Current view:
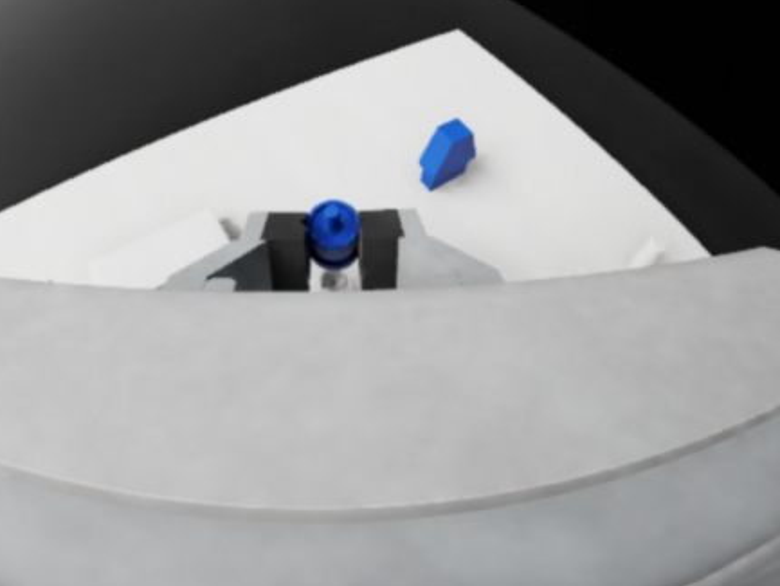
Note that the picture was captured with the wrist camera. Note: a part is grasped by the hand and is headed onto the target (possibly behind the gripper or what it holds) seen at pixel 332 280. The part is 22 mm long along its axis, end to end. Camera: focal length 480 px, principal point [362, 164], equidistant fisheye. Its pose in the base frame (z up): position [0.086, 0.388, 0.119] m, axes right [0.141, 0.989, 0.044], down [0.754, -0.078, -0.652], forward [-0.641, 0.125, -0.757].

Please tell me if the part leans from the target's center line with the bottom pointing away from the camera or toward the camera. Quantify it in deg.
away, 9°
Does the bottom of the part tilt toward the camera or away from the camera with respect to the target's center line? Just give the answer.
away
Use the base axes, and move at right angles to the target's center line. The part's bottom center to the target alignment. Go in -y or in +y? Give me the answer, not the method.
-y
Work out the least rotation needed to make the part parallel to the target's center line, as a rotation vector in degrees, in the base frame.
[-2, -9, 0]
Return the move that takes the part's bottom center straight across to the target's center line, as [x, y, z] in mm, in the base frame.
[2.2, -0.8, 0.0]
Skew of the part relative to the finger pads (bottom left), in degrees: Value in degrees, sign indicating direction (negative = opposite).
0
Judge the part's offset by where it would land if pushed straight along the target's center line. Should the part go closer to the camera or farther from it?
Closer
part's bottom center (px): [334, 246]
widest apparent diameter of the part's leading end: 54 px
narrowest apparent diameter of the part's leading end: 49 px
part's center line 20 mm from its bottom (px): [332, 213]
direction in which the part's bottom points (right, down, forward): [-0.03, 0.53, 0.85]
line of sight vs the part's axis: 22°
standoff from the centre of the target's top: 16 mm
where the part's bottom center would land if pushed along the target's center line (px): [334, 273]
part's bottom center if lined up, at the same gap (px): [332, 253]
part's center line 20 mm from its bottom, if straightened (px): [334, 202]
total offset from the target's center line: 2 mm
